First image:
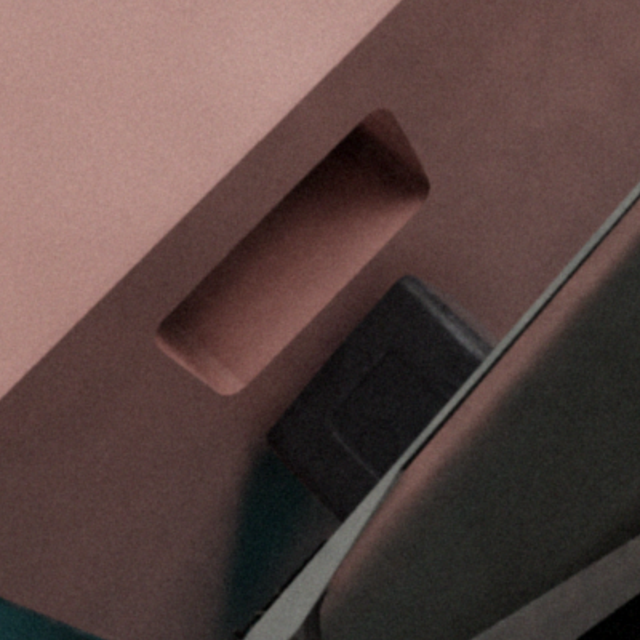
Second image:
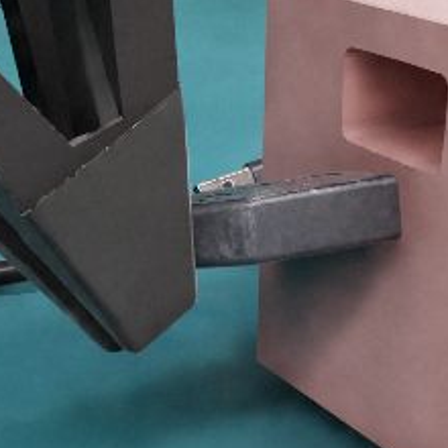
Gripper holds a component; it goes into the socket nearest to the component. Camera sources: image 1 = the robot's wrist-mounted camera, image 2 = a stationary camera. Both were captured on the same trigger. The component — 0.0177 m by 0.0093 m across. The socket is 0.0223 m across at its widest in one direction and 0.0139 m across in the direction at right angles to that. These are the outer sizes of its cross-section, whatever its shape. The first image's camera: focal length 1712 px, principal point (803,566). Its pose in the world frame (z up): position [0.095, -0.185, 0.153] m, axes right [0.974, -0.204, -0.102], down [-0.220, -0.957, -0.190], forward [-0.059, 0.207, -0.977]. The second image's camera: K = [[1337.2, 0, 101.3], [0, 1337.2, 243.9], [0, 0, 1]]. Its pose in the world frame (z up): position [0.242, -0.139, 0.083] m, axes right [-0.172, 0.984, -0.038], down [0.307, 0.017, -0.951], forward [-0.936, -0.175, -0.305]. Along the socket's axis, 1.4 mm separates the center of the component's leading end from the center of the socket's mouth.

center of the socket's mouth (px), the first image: (302,258)
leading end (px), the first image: (357,363)
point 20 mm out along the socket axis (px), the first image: (504,435)
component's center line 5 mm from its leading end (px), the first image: (399,405)
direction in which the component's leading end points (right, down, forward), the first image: [-0.70, -0.68, 0.21]
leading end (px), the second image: (367,203)
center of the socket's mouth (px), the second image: (391,109)
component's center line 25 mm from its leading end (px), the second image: (209,229)
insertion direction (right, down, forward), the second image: [0.89, -0.17, 0.42]
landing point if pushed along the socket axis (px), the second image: (375,201)
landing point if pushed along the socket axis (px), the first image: (344,351)
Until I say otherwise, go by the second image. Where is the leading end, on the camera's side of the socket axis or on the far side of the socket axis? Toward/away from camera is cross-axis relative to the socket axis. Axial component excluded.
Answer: far side
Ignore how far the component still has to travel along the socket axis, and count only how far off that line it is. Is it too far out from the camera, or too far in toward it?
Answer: Too far out from the camera, 7 mm.
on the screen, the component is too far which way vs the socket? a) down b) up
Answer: a
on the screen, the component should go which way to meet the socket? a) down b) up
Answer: b
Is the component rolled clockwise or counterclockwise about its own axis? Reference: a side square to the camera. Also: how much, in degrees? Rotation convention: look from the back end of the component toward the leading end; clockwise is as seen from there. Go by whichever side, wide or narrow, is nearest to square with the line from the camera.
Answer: clockwise, 8 degrees
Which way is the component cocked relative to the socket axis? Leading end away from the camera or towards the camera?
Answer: towards
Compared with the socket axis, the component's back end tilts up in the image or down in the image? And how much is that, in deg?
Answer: up, 1 degree
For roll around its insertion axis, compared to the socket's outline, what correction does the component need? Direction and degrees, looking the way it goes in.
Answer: Clockwise 14°
